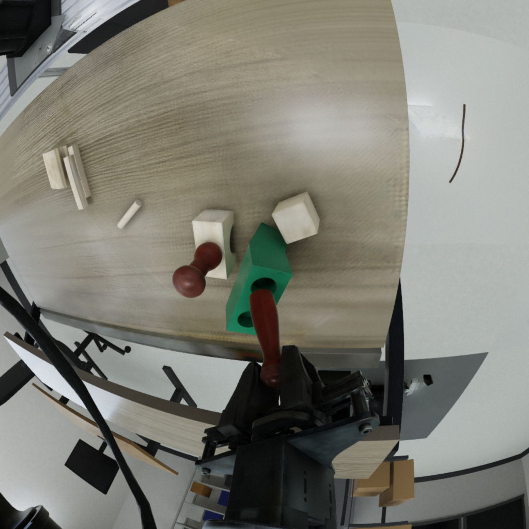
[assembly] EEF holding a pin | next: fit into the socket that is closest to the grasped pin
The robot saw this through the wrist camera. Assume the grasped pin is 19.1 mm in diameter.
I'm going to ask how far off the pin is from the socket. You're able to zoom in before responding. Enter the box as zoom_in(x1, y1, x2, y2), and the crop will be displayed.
zoom_in(200, 240, 330, 370)
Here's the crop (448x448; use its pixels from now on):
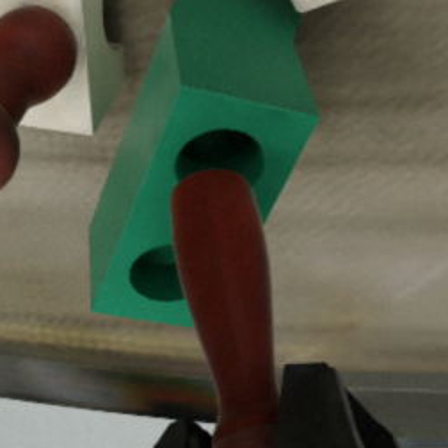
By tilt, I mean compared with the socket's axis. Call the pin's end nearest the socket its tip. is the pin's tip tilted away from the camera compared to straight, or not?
no
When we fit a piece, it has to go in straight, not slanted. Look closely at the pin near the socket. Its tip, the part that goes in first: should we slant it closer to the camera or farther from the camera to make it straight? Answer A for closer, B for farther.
B
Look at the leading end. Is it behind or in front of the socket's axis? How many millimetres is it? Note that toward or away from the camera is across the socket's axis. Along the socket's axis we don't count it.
2 mm behind
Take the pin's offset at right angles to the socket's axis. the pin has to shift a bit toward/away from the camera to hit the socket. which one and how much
toward, 2 mm
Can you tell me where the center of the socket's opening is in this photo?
(220, 165)
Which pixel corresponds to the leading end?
(210, 195)
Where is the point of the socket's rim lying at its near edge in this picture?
(213, 130)
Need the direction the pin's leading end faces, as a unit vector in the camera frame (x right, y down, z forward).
[-0.15, -0.66, 0.74]
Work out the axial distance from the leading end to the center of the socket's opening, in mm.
7
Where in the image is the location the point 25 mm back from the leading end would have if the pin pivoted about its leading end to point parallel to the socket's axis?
(225, 279)
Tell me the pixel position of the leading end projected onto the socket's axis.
(224, 185)
